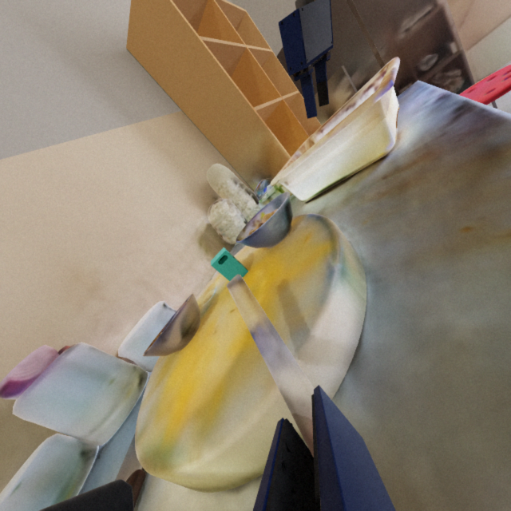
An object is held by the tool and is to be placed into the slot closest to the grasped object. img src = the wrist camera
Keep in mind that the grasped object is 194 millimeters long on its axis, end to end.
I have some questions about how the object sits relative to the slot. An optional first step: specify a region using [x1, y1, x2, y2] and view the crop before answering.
[190, 220, 300, 330]
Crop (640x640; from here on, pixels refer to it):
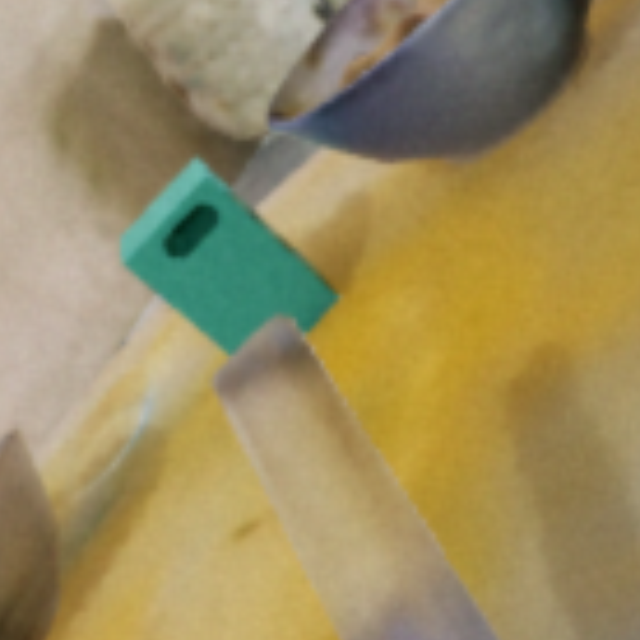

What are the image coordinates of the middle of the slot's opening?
[191, 231]

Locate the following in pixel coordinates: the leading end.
[254, 355]

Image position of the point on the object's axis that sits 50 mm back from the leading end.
[384, 582]

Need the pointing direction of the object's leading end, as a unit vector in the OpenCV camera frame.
[-0.44, -0.50, 0.75]

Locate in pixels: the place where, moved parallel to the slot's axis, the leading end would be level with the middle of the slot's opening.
[187, 197]

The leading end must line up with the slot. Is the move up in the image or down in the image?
Down

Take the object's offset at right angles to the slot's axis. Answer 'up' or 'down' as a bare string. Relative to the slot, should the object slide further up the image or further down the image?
down

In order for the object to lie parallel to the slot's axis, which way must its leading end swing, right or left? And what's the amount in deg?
Right, 13°

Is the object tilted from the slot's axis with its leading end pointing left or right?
Left

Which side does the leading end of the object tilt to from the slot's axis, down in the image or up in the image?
Up

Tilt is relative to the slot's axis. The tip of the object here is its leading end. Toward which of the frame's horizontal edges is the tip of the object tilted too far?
Toward the top edge
